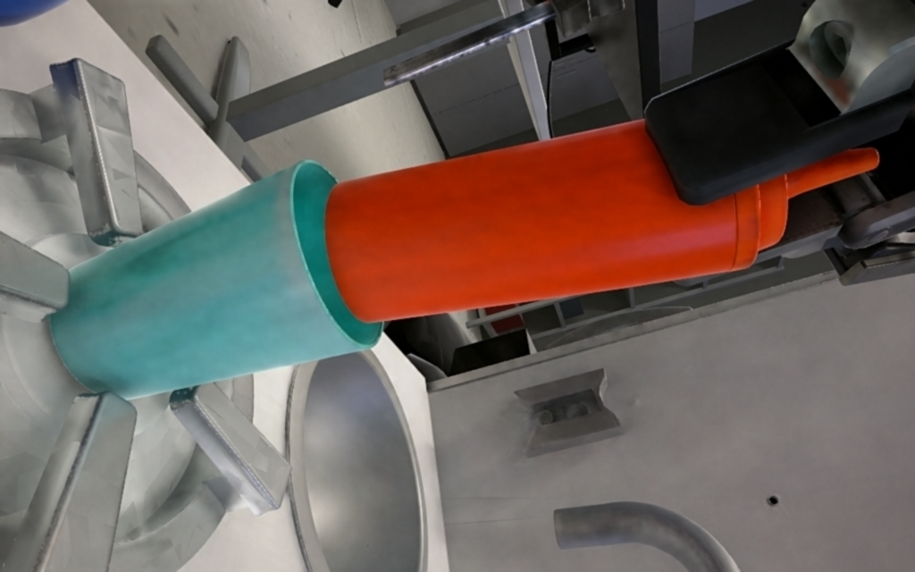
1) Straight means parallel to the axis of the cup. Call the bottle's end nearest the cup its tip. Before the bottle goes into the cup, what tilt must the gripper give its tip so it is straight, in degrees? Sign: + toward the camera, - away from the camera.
+5°
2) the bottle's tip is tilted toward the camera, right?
no
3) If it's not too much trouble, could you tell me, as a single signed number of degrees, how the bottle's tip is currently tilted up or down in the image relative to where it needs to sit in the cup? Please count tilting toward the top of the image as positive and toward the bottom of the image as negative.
+7°
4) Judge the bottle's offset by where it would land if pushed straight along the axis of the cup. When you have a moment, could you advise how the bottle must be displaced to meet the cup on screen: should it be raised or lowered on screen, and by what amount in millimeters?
Raised, 0.7 mm
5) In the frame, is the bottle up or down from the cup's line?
It's down from the line in the frame.
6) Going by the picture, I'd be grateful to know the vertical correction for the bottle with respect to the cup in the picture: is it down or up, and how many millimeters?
Up, 0.7 mm
